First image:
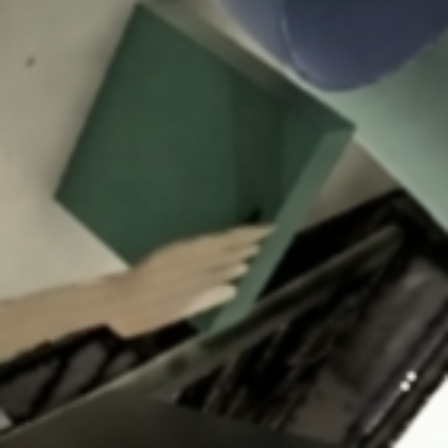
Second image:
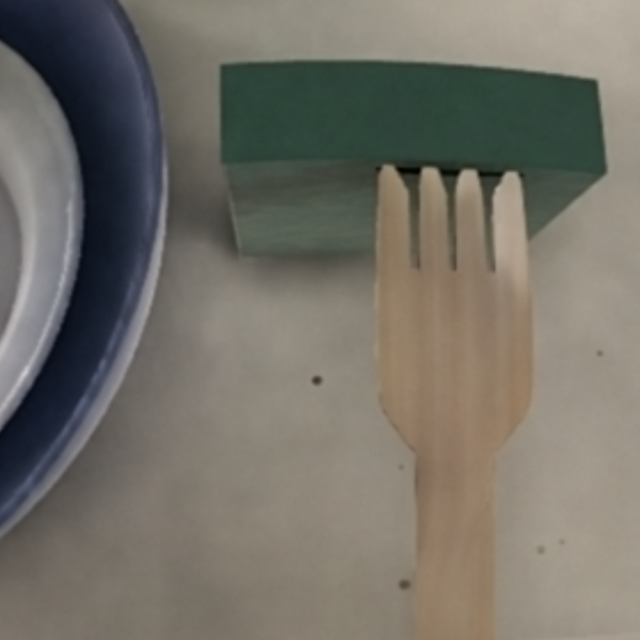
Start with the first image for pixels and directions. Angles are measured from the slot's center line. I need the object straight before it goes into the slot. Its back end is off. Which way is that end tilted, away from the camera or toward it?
Away from the camera.
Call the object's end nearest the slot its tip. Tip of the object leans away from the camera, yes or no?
No
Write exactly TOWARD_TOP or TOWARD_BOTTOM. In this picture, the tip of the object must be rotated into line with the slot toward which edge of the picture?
TOWARD_TOP
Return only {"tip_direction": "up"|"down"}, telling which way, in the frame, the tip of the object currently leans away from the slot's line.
{"tip_direction": "down"}
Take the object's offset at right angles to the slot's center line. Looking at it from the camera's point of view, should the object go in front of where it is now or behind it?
behind
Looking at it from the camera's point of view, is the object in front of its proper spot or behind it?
front
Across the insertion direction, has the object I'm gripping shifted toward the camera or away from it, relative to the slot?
It has shifted toward the camera.
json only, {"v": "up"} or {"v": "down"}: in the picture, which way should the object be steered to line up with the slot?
{"v": "up"}
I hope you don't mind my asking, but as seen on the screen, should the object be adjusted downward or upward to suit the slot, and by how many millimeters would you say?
Upward, 5 mm
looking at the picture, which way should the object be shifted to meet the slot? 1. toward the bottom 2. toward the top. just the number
2
